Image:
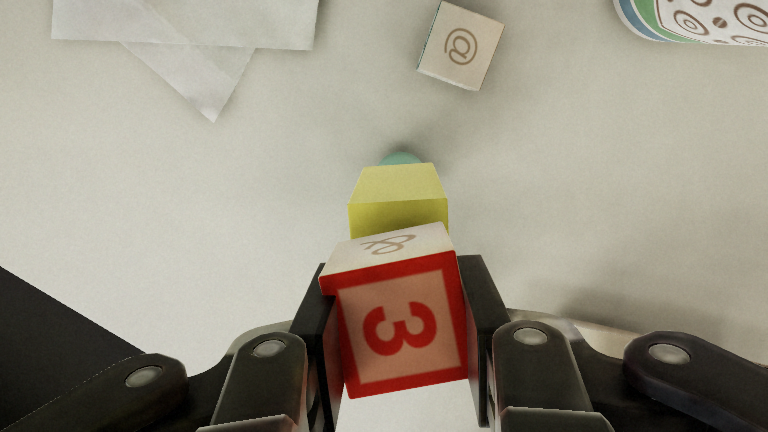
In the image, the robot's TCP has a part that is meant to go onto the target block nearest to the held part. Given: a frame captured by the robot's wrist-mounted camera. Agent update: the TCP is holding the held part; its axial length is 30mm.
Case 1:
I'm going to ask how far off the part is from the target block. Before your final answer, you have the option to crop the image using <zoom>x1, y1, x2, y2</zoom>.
<zoom>280, 180, 500, 400</zoom>
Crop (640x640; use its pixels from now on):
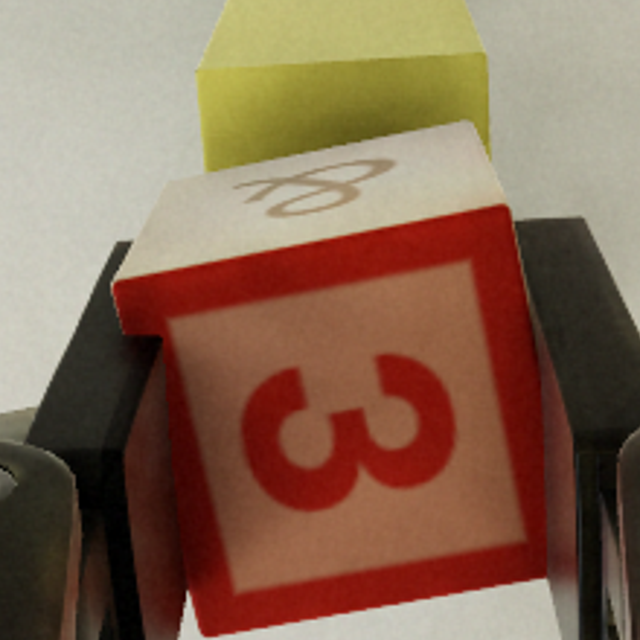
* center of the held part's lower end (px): [348, 296]
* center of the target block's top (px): [349, 199]
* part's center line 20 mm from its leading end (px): [349, 378]
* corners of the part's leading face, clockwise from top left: [162, 180], [472, 117], [530, 410], [232, 466]
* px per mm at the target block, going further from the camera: 9.4
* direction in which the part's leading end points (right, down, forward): [0.03, -0.19, 0.98]
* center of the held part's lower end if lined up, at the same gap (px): [349, 221]
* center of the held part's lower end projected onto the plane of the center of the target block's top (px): [348, 271]
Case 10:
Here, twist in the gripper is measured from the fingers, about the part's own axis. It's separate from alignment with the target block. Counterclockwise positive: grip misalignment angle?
+8°
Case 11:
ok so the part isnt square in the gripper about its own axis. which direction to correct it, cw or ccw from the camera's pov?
cw
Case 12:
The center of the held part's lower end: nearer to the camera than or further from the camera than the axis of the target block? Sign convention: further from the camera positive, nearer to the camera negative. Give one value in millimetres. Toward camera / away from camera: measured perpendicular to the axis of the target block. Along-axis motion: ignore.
7.8
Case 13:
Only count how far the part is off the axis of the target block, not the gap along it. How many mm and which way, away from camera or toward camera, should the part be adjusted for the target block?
7.8 mm toward the camera.
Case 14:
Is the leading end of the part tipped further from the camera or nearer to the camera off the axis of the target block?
further
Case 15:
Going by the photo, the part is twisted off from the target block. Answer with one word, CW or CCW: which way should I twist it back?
CW
